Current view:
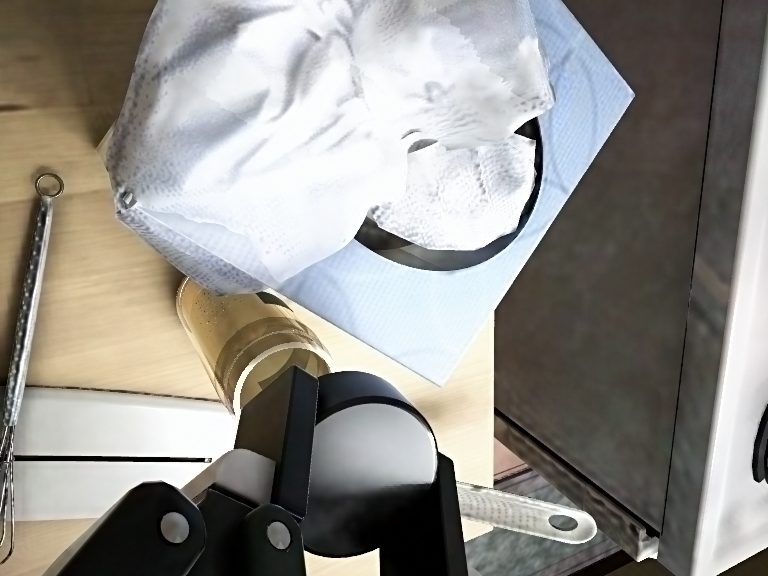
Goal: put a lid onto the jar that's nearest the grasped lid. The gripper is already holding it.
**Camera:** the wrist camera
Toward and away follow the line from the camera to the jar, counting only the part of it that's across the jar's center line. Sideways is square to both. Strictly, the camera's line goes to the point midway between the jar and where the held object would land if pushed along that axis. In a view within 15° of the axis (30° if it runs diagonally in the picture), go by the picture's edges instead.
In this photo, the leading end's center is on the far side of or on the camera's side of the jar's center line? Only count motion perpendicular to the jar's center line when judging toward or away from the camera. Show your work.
Leading end at (338, 447), jar at (288, 393)
Gap along the axis ≈ 52.3 mm
Pushed straight on, it lands at (277, 366)
Its miss has a component of 28.8 px towards the camera
Scale that way ≈ 2.63 px/mm
Offset = 28.8 / 2.63 = 11.0 mm
So: camera's side
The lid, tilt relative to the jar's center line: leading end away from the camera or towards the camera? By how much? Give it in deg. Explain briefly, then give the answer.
If it were straight, the lid would be seen about 38° from end-on
It's seen about 34° from end-on
Its tail end leans 38 - 34 = 4° towards the camera, so its leading end points away from the camera
So: away, 4 deg
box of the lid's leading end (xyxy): [256, 370, 412, 522]
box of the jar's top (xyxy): [234, 342, 338, 443]
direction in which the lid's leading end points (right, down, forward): [-0.39, -0.24, 0.89]
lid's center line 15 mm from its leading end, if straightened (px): (362, 480)
